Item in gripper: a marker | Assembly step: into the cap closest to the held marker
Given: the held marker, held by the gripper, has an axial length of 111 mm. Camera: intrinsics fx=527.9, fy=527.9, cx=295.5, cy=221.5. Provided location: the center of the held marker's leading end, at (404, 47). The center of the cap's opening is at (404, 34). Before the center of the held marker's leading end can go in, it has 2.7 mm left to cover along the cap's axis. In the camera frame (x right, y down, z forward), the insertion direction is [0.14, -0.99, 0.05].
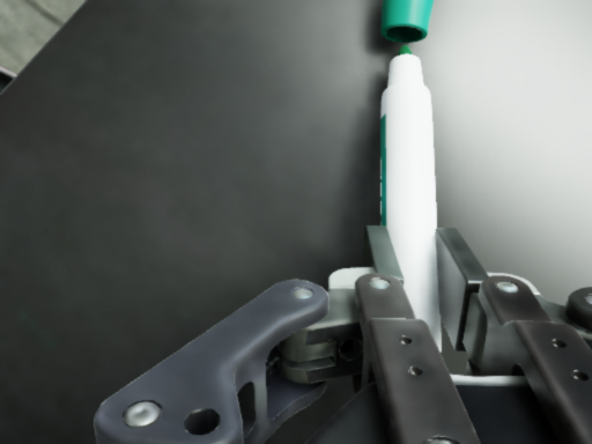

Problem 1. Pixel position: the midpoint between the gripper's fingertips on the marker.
(407, 256)
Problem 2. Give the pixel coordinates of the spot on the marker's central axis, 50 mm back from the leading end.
(407, 168)
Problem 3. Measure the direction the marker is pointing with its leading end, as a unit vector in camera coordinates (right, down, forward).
[0.05, -0.94, 0.34]
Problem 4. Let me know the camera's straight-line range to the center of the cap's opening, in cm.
20.8 cm
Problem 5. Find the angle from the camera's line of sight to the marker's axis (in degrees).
52°
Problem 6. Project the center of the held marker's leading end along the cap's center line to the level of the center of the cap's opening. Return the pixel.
(405, 40)
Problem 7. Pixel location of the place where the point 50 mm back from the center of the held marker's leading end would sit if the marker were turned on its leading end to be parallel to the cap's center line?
(386, 179)
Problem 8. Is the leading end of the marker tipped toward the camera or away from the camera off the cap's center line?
away
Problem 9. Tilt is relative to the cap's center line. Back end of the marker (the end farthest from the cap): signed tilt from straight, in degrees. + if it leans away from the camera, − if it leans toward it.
-17°
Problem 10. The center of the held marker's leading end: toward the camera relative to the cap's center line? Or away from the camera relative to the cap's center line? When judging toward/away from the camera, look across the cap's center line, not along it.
away
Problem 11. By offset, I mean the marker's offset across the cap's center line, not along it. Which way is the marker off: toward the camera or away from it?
Away from the camera, 5 mm.
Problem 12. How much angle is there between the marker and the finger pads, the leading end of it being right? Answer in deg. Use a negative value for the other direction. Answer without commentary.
1
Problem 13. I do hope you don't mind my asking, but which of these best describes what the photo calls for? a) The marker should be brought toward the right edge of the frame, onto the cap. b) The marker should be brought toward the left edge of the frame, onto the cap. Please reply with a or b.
b
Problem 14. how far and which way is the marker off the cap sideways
1 mm right
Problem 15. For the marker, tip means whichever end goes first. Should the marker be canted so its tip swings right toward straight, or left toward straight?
Right
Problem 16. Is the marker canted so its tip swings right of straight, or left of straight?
Left
